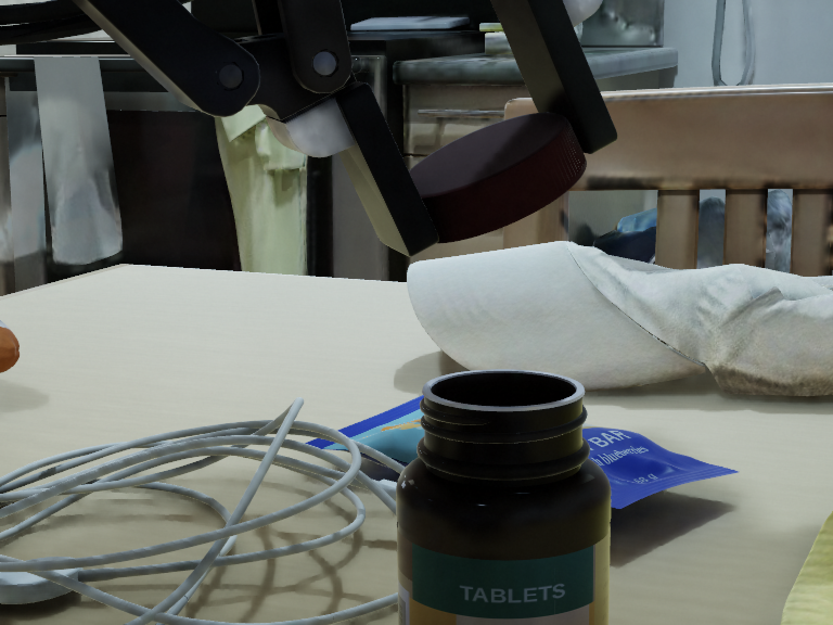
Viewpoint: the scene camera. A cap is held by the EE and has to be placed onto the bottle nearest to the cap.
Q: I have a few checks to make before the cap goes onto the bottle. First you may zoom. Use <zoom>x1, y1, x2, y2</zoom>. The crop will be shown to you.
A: <zoom>250, 90, 650, 490</zoom>
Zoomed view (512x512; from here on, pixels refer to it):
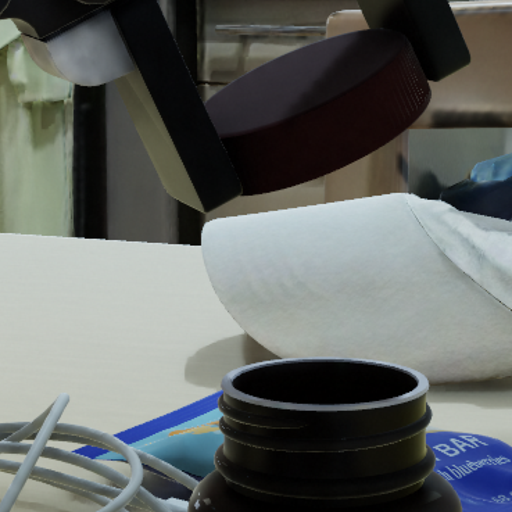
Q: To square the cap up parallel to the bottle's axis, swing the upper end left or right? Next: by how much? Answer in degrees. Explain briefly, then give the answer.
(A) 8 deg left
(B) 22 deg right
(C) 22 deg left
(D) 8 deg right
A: Leading end at [319, 136]
10 mm back along its center line: [296, 85]
If it were straight, that would be at [319, 78]
The difference has a component of 22.2 px left
At about 5.89 px/mm, that's 22.2 / 5.89 = 3.8 mm
Its upper end leans asin(3.8 / 10) = 22° that way, so its leading end points right
So: B
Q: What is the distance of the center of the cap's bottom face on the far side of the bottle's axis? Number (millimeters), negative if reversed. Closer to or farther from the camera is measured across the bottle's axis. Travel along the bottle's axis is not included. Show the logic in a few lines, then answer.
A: Leading end at [319, 136], bottle at [324, 380]
Gap along the axis ≈ 39.9 mm
Pushed straight on, it lands at [319, 363]
Its miss has a component of 17.0 px farther from the camera
Scale that way ≈ 1.39 px/mm
Offset = 17.0 / 1.39 = 12.2 mm
So: +12.2
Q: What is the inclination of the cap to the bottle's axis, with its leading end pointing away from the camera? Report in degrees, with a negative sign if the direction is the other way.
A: +12
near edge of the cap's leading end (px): [328, 174]
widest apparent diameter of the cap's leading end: 241 px
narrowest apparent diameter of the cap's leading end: 72 px
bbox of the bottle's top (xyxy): [220, 356, 428, 407]
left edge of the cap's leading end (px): [208, 179]
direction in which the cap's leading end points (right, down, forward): [0.40, 0.85, 0.34]
